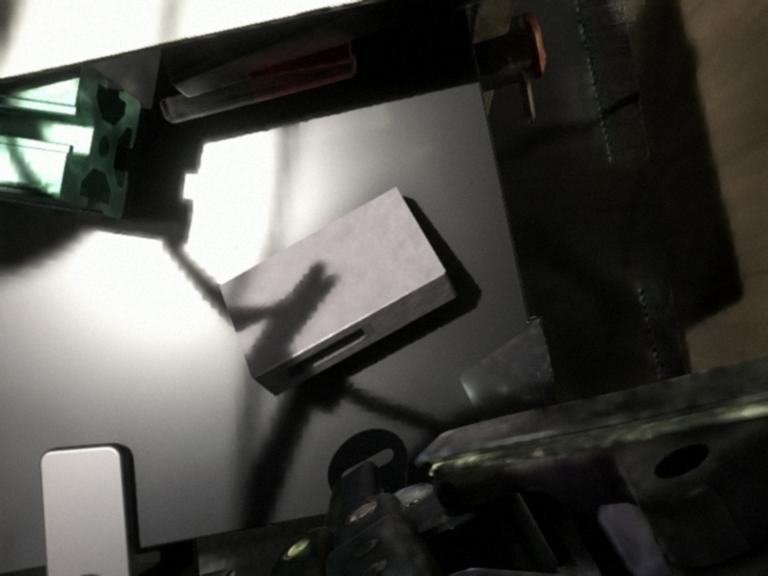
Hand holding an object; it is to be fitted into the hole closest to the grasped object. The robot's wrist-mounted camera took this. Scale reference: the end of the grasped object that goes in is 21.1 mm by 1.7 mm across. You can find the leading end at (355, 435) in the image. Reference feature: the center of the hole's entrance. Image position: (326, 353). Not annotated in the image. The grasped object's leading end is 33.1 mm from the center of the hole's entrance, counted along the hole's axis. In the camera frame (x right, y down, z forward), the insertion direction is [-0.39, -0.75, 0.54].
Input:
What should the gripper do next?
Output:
Swing the object's tail end 15 degrees away from the viewer, pivoting on its leading end. Shift the object 13 mm away from the viewer. Then guide it straight in.
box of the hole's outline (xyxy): [285, 329, 366, 376]
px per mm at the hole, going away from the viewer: 1.7
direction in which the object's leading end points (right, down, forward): [-0.32, -0.59, 0.74]
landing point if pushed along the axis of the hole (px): (312, 334)
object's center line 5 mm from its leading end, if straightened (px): (362, 451)
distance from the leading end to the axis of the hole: 13 mm
